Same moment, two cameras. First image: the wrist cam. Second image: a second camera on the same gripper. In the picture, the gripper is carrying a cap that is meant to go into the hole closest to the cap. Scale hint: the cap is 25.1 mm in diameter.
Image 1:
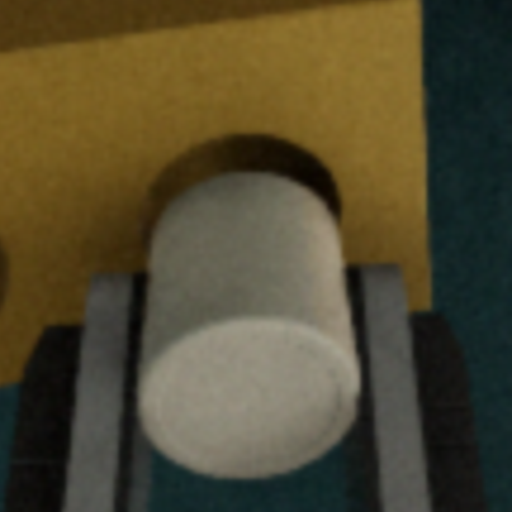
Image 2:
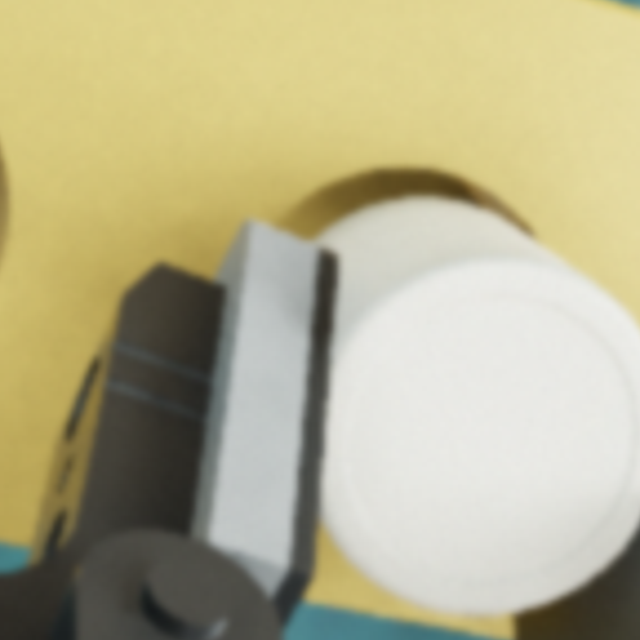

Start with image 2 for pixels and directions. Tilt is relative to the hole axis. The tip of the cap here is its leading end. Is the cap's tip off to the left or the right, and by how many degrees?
The right, 4°

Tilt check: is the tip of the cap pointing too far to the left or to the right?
right
